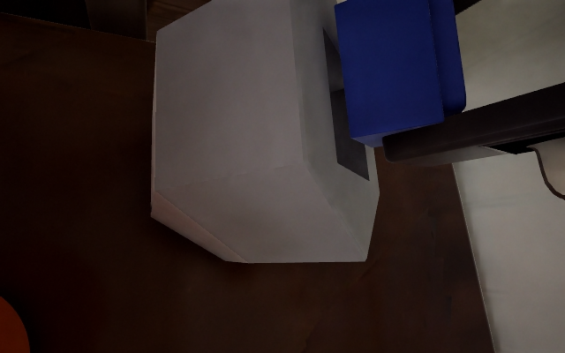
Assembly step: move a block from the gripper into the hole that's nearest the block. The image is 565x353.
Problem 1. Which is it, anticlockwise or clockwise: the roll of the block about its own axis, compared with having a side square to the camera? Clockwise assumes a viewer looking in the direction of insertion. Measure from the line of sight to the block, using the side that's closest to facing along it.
Clockwise
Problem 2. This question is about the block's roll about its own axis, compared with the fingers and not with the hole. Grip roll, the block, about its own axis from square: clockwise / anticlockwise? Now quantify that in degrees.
7° anticlockwise
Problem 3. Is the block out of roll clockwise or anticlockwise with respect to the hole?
Anticlockwise
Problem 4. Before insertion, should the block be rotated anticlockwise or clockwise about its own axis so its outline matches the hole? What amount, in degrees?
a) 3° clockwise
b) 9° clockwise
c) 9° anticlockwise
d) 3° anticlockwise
b
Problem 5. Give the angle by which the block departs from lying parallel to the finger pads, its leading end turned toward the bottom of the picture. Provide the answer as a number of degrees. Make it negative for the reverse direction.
-1
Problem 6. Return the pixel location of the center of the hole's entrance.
(349, 114)
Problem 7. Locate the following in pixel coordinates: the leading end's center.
(355, 88)
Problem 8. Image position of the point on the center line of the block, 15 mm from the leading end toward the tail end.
(413, 74)
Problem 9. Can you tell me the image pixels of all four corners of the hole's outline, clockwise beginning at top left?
(322, 25), (357, 84), (369, 181), (337, 163)
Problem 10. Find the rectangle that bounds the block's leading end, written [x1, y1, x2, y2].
[333, 4, 370, 148]
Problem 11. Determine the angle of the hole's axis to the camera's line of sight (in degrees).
78
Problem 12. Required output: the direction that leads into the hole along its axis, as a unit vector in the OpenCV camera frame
[-0.88, 0.15, 0.45]
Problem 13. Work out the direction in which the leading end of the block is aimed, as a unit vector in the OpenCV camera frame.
[-0.90, 0.12, 0.43]
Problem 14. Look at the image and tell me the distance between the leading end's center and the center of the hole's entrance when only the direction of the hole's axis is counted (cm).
0.3
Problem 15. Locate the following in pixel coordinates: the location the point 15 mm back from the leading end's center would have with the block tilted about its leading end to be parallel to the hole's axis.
(413, 71)
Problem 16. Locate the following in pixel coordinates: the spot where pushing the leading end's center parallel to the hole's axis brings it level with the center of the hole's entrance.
(345, 91)
